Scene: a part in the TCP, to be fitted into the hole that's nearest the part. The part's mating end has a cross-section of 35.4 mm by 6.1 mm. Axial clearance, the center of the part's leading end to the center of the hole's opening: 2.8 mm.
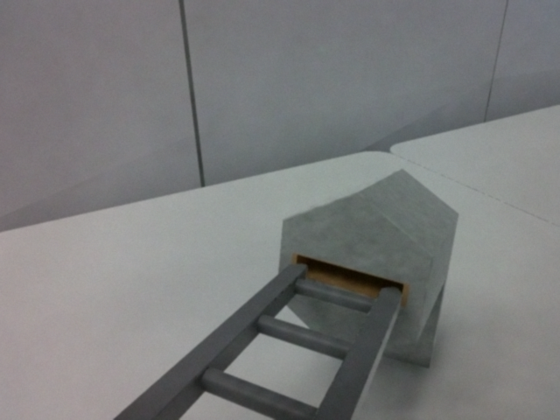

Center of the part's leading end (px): (347, 278)
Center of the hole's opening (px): (346, 278)
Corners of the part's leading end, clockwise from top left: (301, 261), (400, 287), (398, 296), (300, 270)
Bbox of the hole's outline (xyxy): [295, 254, 403, 304]
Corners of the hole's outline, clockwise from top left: (297, 254), (403, 284), (400, 304), (295, 273)
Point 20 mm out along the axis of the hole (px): (321, 302)
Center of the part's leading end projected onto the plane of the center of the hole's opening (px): (350, 275)
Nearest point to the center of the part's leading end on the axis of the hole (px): (343, 281)
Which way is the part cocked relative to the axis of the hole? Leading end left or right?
Left
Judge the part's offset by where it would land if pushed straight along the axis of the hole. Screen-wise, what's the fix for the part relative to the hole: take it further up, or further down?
Take it further down on the screen.
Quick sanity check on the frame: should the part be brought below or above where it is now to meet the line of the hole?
Below
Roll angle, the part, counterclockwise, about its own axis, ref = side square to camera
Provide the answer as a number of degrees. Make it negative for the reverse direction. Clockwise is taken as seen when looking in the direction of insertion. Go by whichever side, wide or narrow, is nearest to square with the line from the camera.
+26
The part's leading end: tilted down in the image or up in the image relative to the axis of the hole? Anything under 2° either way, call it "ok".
ok
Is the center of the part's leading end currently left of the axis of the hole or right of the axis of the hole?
Right
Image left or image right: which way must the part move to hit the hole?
Image left
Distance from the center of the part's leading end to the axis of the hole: 2.1 mm
